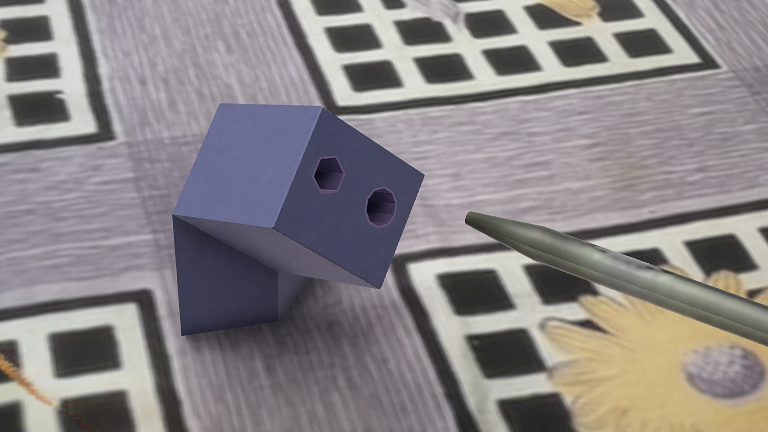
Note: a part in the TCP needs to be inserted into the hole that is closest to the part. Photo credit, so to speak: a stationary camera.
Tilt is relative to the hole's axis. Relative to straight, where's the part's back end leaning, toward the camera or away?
It's leaning away from the camera.
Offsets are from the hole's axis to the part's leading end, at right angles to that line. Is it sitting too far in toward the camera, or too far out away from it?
Too far in toward the camera
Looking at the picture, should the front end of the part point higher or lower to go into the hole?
lower
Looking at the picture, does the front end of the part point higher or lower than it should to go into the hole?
higher
